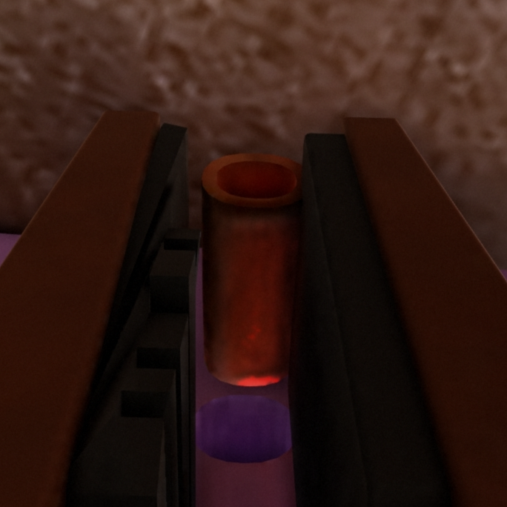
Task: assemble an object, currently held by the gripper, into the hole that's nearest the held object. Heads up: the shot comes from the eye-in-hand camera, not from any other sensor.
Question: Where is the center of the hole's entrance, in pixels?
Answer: [244, 427]
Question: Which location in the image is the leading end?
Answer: [249, 355]
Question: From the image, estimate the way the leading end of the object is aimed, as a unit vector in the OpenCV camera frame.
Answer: [-0.03, 0.81, 0.59]
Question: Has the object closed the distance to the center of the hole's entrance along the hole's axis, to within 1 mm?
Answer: No
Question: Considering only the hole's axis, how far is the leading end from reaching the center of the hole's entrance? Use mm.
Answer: 9.3 mm
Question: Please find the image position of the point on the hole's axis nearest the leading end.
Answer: [246, 355]
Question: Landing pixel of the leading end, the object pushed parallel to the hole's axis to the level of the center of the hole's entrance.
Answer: [247, 427]
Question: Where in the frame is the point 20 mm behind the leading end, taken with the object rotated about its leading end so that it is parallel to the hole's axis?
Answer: [255, 167]
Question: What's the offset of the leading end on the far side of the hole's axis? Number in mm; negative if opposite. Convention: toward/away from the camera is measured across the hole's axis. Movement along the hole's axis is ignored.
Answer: -0.1
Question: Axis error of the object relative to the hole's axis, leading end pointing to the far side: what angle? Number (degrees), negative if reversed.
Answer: +8
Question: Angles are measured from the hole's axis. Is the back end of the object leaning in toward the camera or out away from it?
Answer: toward
